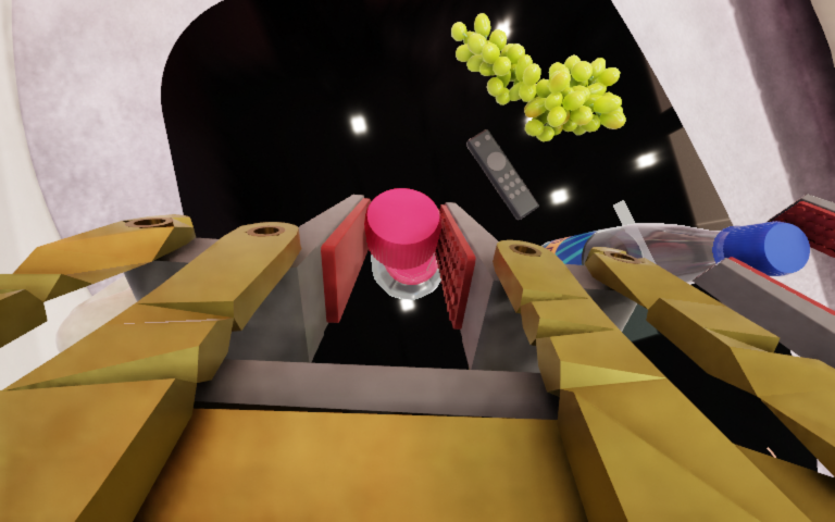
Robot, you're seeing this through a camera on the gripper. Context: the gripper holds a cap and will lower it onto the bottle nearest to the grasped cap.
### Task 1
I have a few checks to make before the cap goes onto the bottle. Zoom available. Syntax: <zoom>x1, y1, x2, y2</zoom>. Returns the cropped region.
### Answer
<zoom>340, 190, 460, 310</zoom>
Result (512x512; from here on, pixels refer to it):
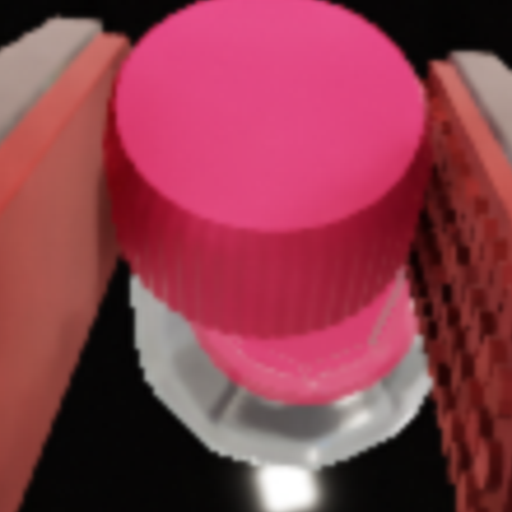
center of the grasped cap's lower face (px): (265, 206)
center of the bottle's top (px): (311, 270)
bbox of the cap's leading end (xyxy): [113, 91, 414, 339]
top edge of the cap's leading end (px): (264, 91)
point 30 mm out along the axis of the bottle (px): (325, 240)
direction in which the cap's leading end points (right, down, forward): [-0.08, 0.50, 0.86]
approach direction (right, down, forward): [-0.06, 0.05, 1.00]
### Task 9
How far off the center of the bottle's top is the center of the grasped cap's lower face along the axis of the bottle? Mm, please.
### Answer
Hard to tell from nearly end-on: about 6 to 19 mm. A side view would settle it.
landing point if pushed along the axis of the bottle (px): (266, 224)
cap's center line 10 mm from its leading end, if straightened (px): (265, 191)
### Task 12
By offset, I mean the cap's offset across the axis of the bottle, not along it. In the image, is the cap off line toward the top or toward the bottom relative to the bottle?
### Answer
Toward the top
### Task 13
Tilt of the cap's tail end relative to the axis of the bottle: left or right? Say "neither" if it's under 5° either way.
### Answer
neither
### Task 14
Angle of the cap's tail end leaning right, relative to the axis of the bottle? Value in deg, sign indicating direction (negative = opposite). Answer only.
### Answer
2
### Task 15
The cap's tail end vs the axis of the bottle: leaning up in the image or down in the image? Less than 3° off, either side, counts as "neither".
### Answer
up
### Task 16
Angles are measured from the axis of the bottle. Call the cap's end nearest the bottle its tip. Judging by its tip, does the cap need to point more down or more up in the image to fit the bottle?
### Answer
up
